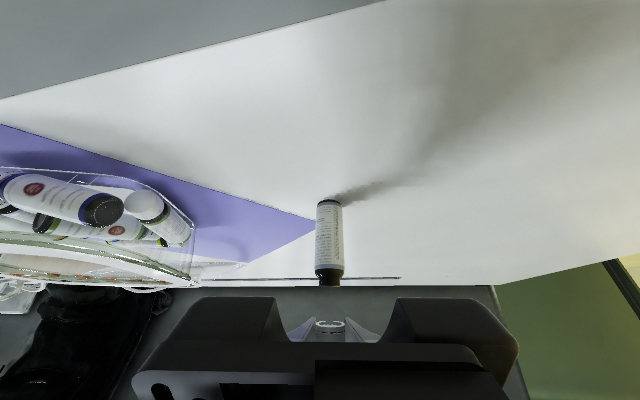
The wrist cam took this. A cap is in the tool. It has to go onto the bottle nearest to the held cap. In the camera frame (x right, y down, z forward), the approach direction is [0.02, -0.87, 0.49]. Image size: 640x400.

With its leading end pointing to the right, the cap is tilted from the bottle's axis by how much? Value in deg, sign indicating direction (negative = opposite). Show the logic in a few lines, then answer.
Leading end at (330, 323)
10 mm back along its center line: (330, 340)
If it were straight, that would be at (330, 340)
The difference has a component of 0.1 px to the right
At about 1.46 px/mm, that's 0.1 / 1.46 = 0.1 mm
Its rear end leans asin(0.1 / 10) = 1° that way, so its leading end points to the left
Answer: -1

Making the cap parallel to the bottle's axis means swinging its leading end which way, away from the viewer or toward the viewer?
away

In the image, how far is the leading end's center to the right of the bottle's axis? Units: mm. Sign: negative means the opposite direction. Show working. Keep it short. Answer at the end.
Leading end at (330, 323), bottle at (329, 285)
Gap along the axis ≈ 24.4 mm
Pushed straight on, it lands at (330, 286)
Its miss has a component of 0.5 px to the right
Scale that way ≈ 1.31 px/mm
Offset = 0.5 / 1.31 = 0.4 mm
Answer: +0.4
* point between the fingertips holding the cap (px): (328, 322)
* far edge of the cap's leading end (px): (330, 320)
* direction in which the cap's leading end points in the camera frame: [0.01, -0.93, 0.36]
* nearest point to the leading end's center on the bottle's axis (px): (329, 323)
